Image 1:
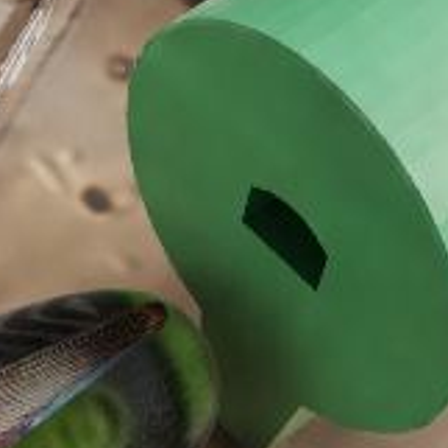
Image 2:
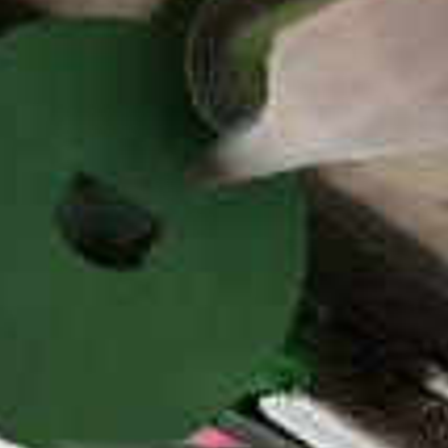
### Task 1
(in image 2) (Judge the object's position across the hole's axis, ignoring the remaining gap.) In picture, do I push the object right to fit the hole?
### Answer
No
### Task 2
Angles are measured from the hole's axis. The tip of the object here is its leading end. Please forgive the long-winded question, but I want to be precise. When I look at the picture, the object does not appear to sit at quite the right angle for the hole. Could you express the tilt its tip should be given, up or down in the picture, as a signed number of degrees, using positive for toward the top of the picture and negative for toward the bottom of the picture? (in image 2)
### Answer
-5°
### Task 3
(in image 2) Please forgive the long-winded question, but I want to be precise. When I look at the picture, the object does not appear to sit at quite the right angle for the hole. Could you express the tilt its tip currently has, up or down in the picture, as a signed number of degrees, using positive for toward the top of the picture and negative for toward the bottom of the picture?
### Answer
+5°
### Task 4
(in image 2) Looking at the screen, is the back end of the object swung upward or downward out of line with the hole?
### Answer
downward
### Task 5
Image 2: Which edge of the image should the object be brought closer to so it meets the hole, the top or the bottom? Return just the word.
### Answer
bottom
